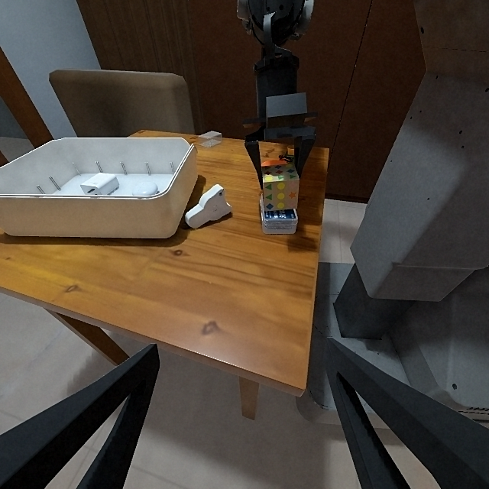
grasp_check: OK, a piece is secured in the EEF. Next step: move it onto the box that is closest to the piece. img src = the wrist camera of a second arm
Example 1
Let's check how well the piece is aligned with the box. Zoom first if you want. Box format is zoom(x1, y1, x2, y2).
zoom(230, 140, 330, 240)
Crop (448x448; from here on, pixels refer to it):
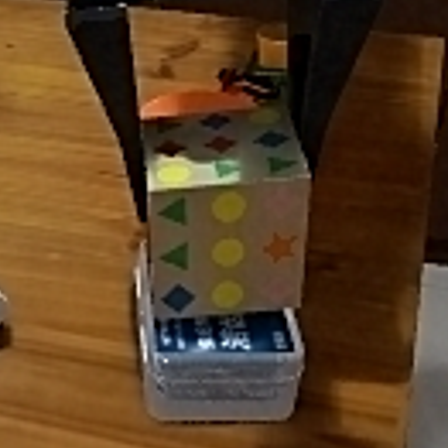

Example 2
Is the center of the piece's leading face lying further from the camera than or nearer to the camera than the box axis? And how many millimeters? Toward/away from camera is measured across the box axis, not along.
Unclear from this view: somewhere between 4 mm nearer and 7 mm further. I'd look again from closer, or from another side.

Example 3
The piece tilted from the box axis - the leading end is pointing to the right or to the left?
Right

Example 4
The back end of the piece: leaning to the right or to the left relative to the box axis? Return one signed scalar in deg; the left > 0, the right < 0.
5.1
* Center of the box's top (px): (216, 292)
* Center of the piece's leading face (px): (219, 274)
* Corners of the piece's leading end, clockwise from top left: (146, 242), (278, 231), (300, 308), (154, 320)
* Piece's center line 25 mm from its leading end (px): (220, 218)
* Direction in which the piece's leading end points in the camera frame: [0.10, 0.71, 0.70]
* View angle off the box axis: 56.7°
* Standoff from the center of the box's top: 8 mm
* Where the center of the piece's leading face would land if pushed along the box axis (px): (217, 291)
